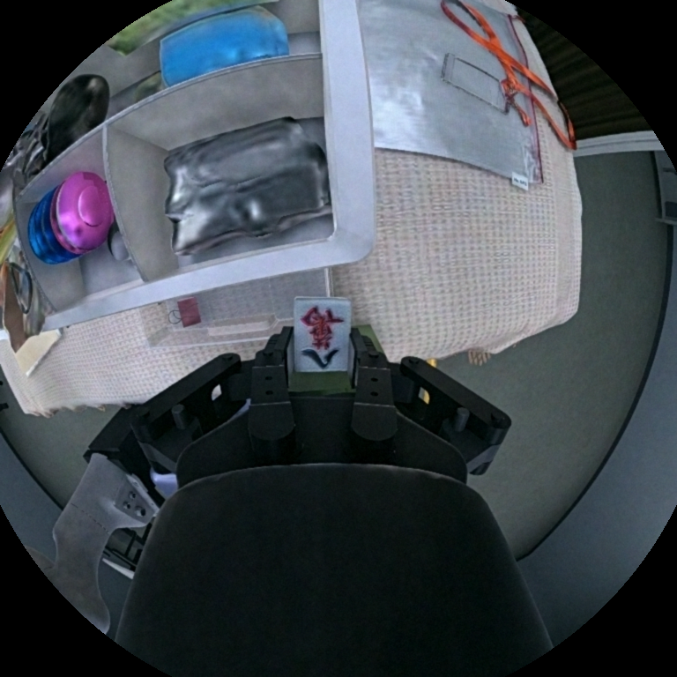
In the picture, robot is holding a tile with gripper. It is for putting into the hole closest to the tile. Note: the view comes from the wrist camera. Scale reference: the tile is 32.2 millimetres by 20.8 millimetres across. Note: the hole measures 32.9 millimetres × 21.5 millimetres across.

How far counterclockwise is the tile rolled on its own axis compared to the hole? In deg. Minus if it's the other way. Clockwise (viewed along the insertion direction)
7

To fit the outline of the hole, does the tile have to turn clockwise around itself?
Yes

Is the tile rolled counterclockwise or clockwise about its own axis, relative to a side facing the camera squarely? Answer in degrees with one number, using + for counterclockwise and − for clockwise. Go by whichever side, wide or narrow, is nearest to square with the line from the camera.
7

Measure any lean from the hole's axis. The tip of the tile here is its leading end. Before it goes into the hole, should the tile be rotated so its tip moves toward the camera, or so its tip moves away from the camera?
It should be rotated so its tip moves away from the camera.

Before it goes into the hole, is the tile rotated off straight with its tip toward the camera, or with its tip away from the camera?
It's rotated with its tip toward the camera.
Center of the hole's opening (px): (324,398)
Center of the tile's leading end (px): (320,367)
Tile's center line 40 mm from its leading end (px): (321,301)
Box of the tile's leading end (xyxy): [293, 362, 349, 372]
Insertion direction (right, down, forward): [0.07, 0.92, 0.39]
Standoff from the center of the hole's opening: 0.0241 m
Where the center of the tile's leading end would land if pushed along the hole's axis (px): (324,398)
